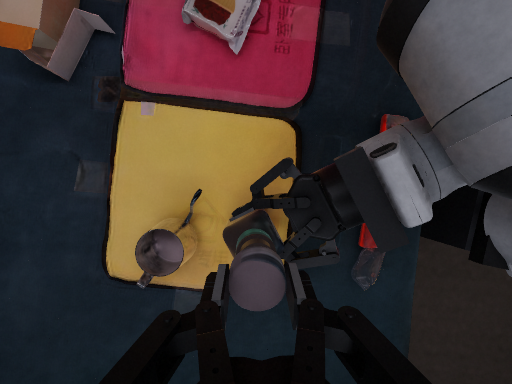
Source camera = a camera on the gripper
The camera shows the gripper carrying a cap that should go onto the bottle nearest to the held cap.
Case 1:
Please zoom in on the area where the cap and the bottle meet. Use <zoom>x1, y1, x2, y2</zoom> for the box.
<zoom>200, 200, 300, 300</zoom>
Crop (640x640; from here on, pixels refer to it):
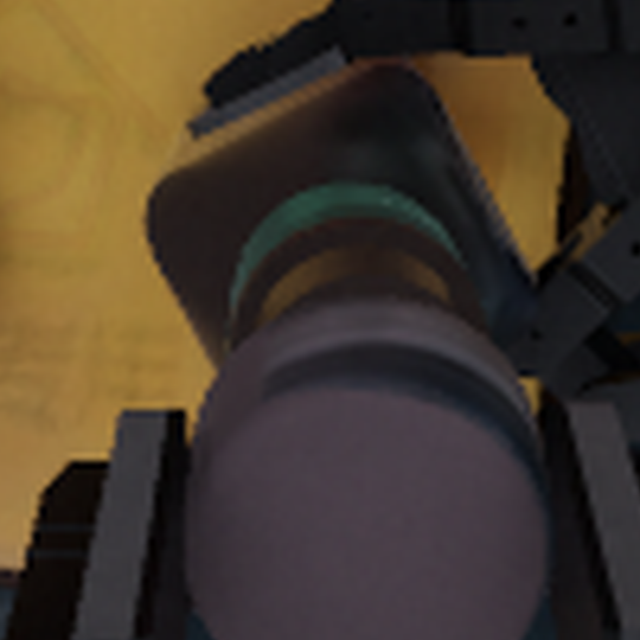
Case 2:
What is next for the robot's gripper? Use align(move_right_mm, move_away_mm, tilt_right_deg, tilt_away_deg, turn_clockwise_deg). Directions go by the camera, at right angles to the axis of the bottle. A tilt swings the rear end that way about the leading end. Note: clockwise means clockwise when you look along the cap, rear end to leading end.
align(1.4, 2.1, 3, -11, 0)
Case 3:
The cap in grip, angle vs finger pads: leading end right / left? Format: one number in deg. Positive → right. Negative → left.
0
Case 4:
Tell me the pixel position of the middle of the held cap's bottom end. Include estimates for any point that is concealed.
(365, 454)
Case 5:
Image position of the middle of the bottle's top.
(368, 394)
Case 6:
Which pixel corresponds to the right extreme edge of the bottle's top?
(488, 376)
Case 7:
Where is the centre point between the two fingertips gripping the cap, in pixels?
(368, 511)
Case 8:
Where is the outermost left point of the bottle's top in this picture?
(247, 412)
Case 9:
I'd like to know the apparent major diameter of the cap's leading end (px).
348
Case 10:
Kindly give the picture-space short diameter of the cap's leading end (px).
314
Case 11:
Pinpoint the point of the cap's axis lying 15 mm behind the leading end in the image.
(368, 527)
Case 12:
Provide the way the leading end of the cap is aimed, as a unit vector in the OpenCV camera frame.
[-0.02, -0.23, 0.97]
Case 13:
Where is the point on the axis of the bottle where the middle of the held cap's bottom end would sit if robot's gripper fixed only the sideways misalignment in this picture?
(380, 470)
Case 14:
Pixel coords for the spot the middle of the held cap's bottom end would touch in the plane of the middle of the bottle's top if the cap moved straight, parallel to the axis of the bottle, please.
(356, 380)
